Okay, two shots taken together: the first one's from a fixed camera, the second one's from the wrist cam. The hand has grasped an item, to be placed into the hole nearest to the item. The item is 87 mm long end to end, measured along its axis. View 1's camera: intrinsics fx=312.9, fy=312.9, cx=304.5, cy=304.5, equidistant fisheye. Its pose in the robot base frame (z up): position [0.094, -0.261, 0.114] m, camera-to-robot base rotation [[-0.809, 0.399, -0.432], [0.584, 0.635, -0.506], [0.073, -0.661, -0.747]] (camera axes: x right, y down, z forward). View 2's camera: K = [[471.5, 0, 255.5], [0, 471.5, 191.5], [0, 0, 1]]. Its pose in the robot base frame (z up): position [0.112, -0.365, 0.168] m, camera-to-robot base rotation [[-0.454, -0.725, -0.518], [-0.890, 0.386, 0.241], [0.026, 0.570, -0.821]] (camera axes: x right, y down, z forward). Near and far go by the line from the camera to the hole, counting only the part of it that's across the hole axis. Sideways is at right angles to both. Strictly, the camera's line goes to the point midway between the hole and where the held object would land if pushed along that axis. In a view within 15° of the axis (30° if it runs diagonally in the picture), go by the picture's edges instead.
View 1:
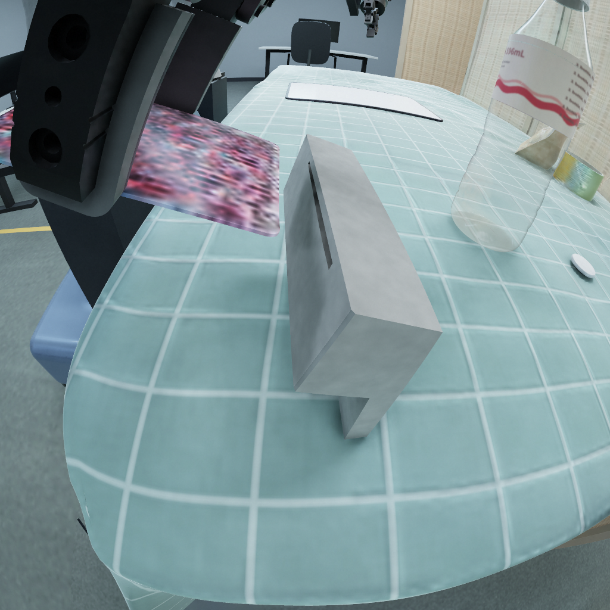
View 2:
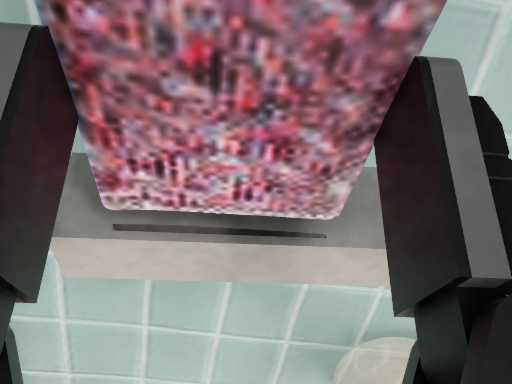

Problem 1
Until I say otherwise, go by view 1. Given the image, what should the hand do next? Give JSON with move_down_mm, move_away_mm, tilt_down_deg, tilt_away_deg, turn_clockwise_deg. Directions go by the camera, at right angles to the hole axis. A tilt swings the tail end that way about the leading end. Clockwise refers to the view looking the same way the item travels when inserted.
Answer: {"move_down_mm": 2.7, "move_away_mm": 0.9, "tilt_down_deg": 5, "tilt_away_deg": 2, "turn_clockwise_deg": 0}
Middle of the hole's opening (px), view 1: x=316, y=201
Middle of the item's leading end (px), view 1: x=278, y=180
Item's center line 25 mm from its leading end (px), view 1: x=191, y=150
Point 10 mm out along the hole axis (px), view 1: x=283, y=191
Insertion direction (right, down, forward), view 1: [0.93, 0.19, 0.32]
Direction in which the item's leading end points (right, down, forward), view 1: [0.89, 0.26, 0.38]
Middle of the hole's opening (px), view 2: x=220, y=230
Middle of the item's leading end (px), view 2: x=223, y=212
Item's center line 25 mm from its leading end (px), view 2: x=227, y=150
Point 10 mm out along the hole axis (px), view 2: x=222, y=208
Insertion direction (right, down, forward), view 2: [-0.09, 0.61, 0.78]
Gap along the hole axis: 12.2 mm
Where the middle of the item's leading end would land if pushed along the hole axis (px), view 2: x=221, y=239
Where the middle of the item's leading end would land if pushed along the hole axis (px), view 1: x=320, y=193
